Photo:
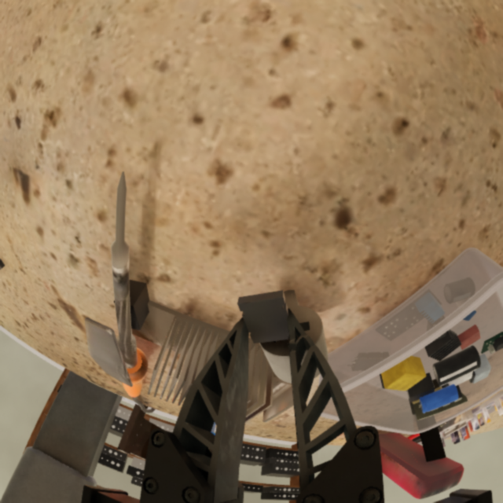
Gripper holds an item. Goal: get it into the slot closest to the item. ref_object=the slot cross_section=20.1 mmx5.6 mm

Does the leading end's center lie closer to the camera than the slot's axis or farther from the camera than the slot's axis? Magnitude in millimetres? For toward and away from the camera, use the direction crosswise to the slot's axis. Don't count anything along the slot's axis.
5 mm closer

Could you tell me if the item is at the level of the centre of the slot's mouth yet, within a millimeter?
yes
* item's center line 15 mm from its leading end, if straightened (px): (266, 322)
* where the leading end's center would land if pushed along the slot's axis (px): (274, 342)
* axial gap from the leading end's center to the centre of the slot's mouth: 0 mm
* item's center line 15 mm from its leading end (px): (267, 319)

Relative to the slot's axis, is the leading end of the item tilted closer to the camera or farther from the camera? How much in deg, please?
4.6° closer

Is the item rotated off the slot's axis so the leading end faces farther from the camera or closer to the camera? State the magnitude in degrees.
4.6° closer
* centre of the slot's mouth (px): (289, 328)

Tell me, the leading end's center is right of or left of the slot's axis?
left
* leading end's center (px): (274, 341)
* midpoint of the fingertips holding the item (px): (267, 314)
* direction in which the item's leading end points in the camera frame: [0.26, 0.86, 0.43]
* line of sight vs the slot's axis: 40.9°
